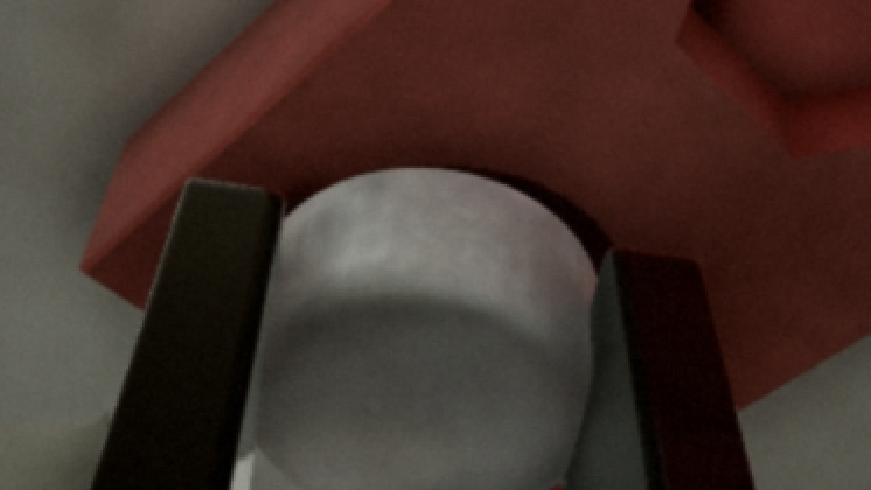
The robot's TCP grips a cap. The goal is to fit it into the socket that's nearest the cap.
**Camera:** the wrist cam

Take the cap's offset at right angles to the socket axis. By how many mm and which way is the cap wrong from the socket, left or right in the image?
2 mm left

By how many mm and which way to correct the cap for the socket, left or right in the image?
2 mm right

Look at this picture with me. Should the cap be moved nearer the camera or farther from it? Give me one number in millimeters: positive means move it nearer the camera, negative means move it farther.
-4 mm

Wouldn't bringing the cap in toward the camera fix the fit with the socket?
No

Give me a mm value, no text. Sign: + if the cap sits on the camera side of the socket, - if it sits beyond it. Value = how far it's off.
4
